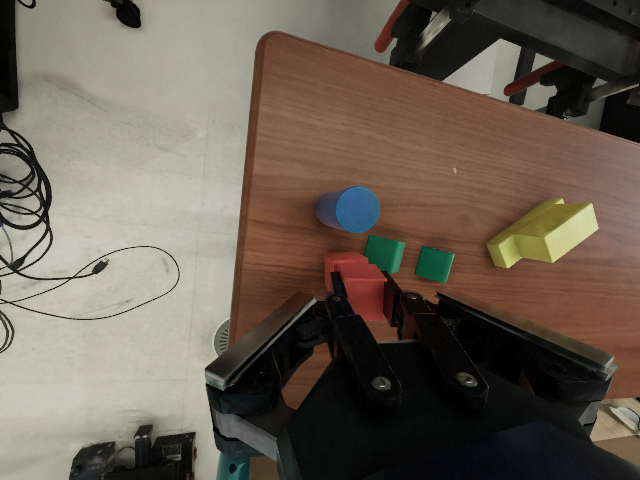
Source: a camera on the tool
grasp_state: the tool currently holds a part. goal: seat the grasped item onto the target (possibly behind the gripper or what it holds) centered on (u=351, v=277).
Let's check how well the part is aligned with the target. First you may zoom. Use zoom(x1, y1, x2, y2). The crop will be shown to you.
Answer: zoom(310, 220, 410, 320)
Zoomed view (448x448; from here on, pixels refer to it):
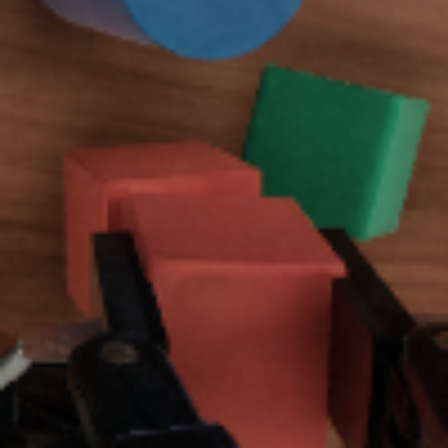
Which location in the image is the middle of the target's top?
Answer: (186, 258)
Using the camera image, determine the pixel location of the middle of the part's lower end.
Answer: (202, 276)
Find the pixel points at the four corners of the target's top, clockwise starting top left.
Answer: (104, 182), (264, 169), (263, 330), (107, 348)
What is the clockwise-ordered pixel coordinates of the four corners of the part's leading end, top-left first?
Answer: (124, 190), (293, 196), (276, 358), (113, 352)
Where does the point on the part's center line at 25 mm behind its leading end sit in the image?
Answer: (231, 343)
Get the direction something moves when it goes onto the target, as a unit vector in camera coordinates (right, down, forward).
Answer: [-0.22, -0.13, 0.97]
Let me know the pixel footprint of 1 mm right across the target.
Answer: 5.4
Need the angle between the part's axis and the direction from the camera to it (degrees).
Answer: 25 degrees
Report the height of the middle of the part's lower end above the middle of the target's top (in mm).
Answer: 5.9 mm
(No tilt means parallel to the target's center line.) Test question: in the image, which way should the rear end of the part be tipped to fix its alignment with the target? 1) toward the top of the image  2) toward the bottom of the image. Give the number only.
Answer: 1
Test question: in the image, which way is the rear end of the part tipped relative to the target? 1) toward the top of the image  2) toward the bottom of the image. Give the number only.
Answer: 2
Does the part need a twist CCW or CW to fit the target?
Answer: It needs a 4° twist CCW.
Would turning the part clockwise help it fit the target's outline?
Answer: No.
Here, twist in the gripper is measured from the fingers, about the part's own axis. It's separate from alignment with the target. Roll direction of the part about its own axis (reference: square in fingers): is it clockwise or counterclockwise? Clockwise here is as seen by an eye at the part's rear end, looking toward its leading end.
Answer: clockwise
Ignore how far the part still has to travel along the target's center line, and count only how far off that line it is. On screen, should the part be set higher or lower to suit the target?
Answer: higher
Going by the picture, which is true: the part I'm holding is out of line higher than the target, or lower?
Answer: lower
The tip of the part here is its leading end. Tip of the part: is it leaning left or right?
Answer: Right.
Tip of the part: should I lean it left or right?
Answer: Left.
